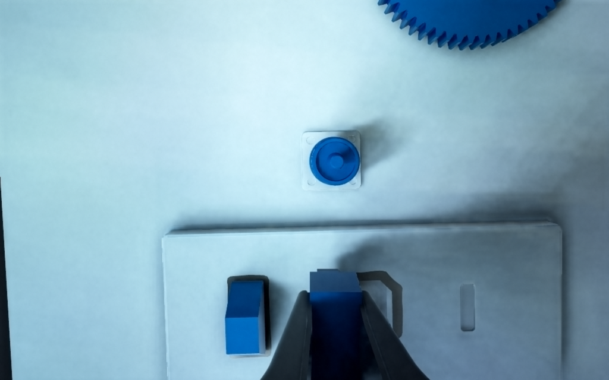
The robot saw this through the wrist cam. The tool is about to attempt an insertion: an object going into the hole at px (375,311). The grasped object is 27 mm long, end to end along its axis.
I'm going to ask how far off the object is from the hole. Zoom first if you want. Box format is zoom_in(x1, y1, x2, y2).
zoom_in(200, 140, 440, 380)
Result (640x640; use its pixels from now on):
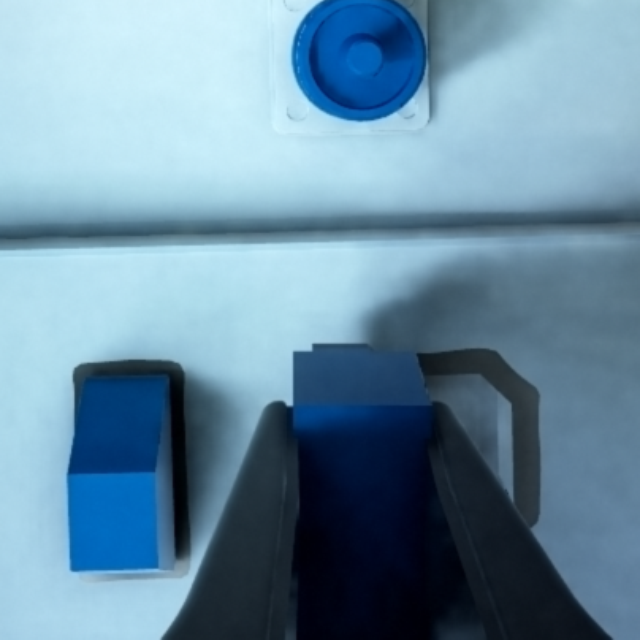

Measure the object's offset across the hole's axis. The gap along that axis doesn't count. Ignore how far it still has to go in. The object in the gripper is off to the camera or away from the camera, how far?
To the camera, 10 mm.

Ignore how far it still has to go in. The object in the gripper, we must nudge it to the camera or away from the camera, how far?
Away from the camera, 10 mm.

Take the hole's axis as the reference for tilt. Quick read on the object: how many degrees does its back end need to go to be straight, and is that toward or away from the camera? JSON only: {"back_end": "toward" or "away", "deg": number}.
{"back_end": "toward", "deg": 4}

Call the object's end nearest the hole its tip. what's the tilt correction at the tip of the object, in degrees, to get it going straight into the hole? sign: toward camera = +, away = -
-4°

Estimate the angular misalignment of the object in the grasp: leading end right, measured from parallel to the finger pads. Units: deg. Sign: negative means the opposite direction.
0

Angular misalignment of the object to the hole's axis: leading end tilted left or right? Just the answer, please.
right

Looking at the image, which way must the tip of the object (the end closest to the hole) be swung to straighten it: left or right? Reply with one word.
left

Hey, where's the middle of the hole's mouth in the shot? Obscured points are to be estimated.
(468, 457)

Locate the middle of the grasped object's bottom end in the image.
(349, 421)

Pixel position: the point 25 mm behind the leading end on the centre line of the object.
(360, 516)

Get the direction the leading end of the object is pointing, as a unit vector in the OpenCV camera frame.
[0.01, -0.13, 0.99]

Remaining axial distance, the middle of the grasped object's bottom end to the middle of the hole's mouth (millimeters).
9 mm

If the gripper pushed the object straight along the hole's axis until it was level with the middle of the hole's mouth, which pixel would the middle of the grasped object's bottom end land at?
(345, 400)

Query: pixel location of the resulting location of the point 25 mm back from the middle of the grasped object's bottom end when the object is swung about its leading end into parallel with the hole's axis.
(363, 497)
